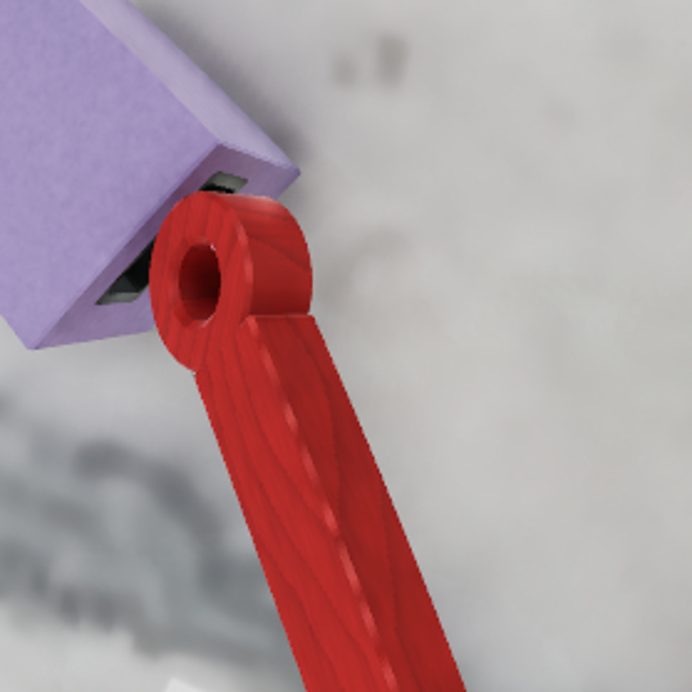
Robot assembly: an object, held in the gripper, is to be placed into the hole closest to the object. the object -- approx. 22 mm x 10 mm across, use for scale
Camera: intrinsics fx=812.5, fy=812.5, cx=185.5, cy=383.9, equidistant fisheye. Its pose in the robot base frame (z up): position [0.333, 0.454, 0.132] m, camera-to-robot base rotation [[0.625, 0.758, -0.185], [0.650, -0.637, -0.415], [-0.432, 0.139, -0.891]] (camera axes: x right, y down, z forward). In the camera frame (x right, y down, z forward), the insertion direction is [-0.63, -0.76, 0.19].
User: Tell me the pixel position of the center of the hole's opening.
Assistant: (172, 241)

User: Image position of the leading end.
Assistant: (198, 213)

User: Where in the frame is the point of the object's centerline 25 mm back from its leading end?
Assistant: (266, 380)

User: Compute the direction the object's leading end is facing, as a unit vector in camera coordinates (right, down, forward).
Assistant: [-0.31, -0.87, 0.38]

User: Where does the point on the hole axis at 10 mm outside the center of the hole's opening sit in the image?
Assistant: (215, 290)

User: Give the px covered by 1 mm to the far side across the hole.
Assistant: 2.2

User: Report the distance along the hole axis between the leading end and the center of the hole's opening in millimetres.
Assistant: 4.1 mm

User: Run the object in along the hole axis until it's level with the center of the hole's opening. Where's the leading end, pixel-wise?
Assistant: (179, 192)

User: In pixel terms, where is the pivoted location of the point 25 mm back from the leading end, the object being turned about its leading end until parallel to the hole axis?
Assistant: (325, 358)

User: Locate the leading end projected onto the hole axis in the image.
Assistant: (189, 261)

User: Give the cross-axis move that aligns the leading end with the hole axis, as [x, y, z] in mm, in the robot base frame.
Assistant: [0.0, -9.0, -10.9]

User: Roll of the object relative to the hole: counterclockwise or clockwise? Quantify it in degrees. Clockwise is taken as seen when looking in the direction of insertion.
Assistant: 24.3 degrees counterclockwise

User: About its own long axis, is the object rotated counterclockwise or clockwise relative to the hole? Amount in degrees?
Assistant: 24.3 degrees counterclockwise

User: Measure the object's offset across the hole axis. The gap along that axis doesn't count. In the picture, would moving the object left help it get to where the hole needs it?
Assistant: Yes

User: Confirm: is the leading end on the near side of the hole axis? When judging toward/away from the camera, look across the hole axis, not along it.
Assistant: yes

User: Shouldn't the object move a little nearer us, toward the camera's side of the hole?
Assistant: No

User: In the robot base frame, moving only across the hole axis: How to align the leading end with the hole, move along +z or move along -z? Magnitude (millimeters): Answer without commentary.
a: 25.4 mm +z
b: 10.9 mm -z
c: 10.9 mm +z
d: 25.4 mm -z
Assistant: b

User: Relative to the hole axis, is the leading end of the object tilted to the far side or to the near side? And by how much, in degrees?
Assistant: 15.3 degrees to the far side

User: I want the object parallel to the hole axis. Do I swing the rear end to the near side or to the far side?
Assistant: far side

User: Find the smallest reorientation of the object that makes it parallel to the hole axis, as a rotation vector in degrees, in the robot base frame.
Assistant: [0, 19, 12]

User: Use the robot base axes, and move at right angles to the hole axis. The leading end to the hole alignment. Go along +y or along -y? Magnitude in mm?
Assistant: 9.0 mm -y

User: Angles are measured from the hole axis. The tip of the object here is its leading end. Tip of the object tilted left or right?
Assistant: Right

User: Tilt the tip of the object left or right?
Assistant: Left

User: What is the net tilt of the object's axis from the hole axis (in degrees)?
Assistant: 22.4
